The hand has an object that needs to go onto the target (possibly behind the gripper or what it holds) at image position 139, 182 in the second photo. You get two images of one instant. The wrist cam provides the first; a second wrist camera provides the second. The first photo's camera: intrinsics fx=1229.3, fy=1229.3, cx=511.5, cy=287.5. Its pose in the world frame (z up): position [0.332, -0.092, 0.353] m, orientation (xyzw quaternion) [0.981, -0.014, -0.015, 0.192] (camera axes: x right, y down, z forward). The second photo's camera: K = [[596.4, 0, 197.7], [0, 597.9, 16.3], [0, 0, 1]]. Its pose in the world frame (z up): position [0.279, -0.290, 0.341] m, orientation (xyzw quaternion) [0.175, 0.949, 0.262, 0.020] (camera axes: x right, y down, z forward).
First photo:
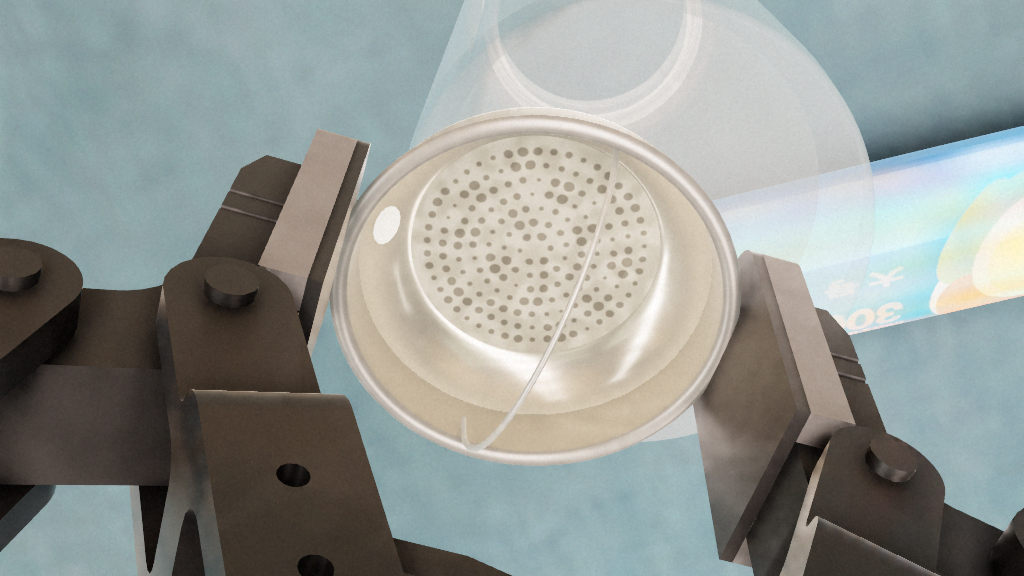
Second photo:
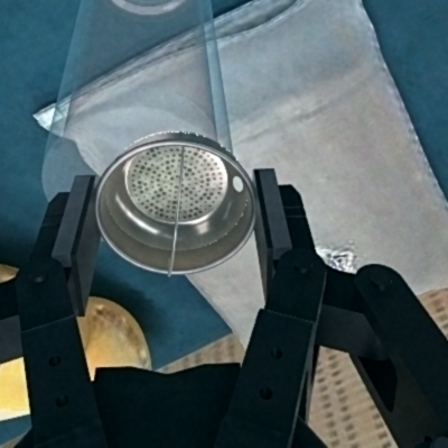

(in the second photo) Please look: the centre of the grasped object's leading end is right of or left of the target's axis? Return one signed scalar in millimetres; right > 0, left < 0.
12.8

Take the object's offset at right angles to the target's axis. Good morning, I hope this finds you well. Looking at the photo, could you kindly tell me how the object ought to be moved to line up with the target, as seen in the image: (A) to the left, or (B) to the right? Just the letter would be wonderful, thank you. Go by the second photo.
A

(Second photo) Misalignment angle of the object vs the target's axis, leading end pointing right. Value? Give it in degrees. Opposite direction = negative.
3

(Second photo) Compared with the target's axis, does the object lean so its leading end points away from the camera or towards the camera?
Away

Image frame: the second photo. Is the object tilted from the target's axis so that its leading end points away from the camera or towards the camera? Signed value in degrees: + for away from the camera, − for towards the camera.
9

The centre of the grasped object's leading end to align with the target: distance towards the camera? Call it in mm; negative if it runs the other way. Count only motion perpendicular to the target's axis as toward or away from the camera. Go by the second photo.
-5.3

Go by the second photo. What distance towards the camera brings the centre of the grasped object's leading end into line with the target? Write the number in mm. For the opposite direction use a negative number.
-5.3
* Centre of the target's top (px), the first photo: (635, 234)
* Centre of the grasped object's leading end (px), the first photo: (535, 248)
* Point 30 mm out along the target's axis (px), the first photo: (652, 320)
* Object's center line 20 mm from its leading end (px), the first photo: (533, 329)
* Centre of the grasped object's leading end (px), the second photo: (176, 180)
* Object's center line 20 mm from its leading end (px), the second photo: (175, 222)
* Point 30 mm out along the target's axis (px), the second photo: (136, 256)
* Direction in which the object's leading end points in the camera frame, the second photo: [0.00, -0.37, 0.93]
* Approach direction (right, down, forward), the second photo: [-0.05, -0.50, 0.86]
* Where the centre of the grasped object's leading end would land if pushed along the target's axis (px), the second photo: (176, 170)
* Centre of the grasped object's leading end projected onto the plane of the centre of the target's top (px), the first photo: (535, 236)

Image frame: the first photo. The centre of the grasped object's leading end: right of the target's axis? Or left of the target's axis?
Left

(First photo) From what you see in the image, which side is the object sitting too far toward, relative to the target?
The left
